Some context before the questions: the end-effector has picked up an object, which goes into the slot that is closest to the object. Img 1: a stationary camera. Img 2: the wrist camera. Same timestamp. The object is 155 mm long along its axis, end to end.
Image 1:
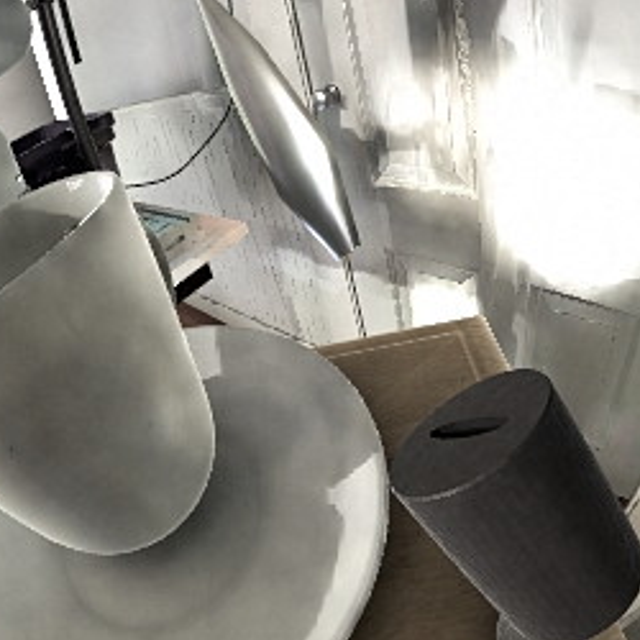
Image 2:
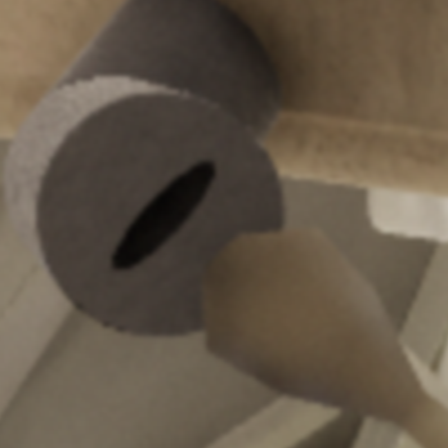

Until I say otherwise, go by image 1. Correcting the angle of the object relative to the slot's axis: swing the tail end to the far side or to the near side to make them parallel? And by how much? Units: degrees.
Near side, 4 degrees
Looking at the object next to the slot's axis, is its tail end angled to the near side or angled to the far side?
Far side
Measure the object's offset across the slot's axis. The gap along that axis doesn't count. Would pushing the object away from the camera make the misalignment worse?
Yes
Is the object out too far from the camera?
Yes
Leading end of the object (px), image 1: (349, 253)
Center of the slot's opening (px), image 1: (465, 428)
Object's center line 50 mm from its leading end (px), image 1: (222, 31)
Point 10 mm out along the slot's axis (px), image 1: (434, 384)
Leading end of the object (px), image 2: (222, 257)
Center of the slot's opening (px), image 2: (163, 216)
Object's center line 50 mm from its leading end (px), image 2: (365, 372)
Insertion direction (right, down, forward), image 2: [-0.35, -0.15, 0.92]
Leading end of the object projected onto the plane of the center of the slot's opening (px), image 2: (172, 224)
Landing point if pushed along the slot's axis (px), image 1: (470, 421)
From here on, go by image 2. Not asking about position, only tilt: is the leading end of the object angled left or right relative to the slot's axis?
Left
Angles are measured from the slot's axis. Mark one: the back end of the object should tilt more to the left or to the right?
left
